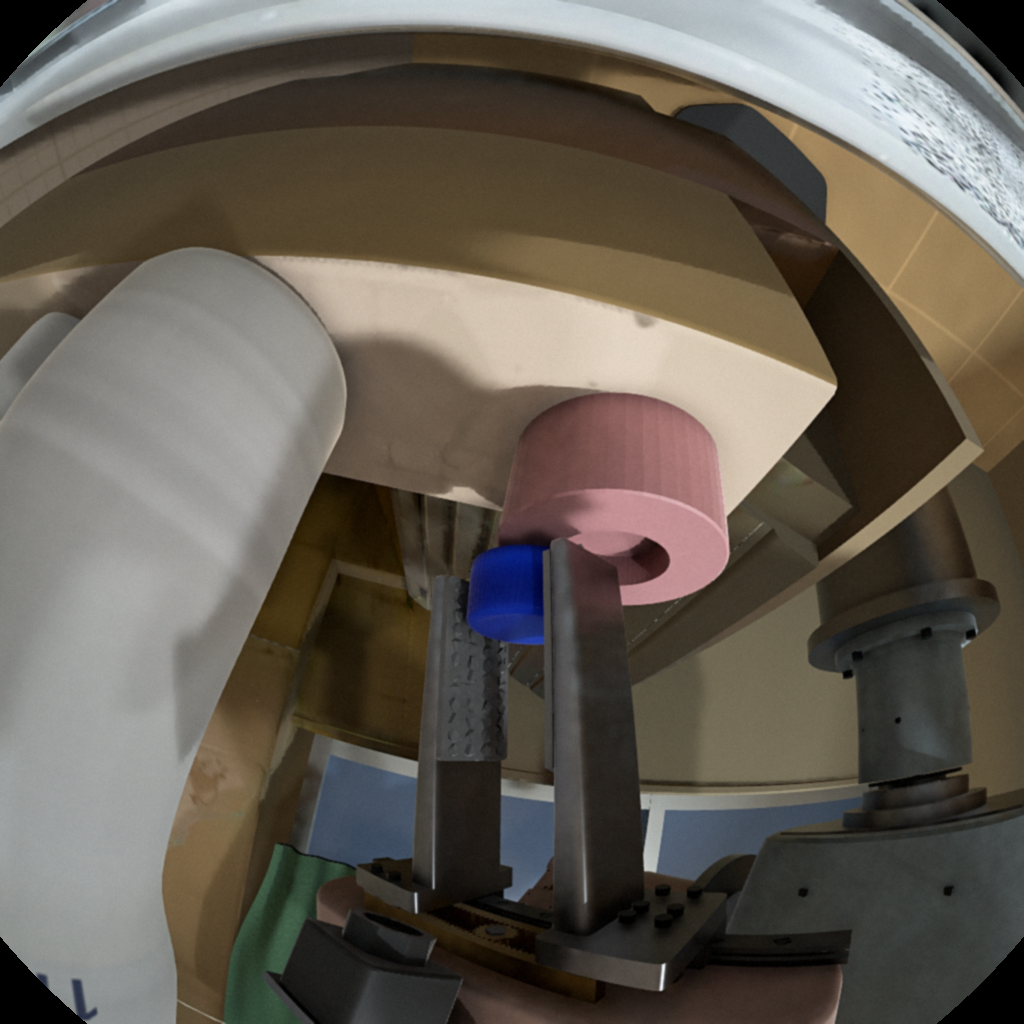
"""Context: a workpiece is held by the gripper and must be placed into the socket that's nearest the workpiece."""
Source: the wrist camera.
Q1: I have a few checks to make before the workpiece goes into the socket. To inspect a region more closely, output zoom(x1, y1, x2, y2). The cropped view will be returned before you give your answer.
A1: zoom(320, 380, 700, 760)
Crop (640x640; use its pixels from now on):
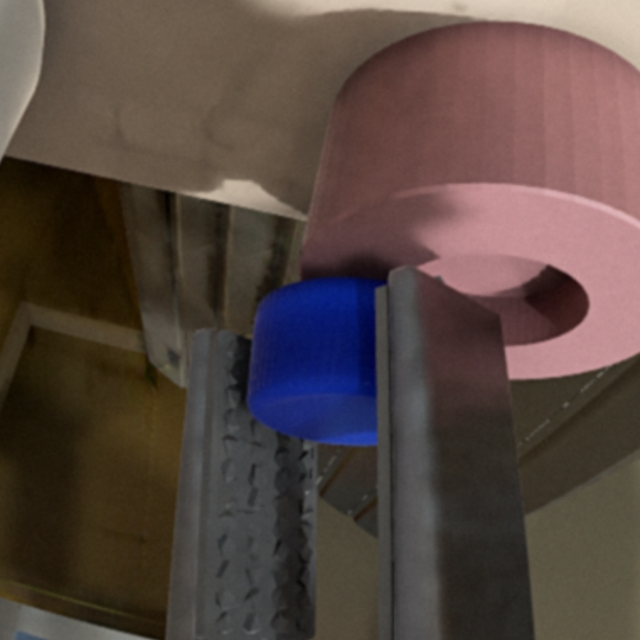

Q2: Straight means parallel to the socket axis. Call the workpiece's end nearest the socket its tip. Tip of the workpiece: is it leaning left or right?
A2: Left.

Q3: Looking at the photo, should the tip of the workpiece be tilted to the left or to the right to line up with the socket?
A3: To the right.

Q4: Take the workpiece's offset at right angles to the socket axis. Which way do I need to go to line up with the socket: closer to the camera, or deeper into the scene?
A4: Closer to the camera.

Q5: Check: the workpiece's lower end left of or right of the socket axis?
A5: left

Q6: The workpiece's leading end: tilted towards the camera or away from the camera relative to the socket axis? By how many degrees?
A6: towards, 1 deg

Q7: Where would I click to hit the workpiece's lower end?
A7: (351, 321)

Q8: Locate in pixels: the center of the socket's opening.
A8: (491, 305)

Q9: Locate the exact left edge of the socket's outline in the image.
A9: (395, 294)

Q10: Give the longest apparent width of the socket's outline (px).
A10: 194 px

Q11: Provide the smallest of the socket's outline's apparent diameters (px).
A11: 92 px

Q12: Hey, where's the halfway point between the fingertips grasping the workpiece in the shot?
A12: (342, 329)

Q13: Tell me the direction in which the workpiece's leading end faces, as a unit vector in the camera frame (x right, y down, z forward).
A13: [0.07, -0.85, 0.52]

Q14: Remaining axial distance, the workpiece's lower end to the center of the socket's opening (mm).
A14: 5.5 mm

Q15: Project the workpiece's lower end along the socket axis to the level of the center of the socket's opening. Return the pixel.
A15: (356, 292)
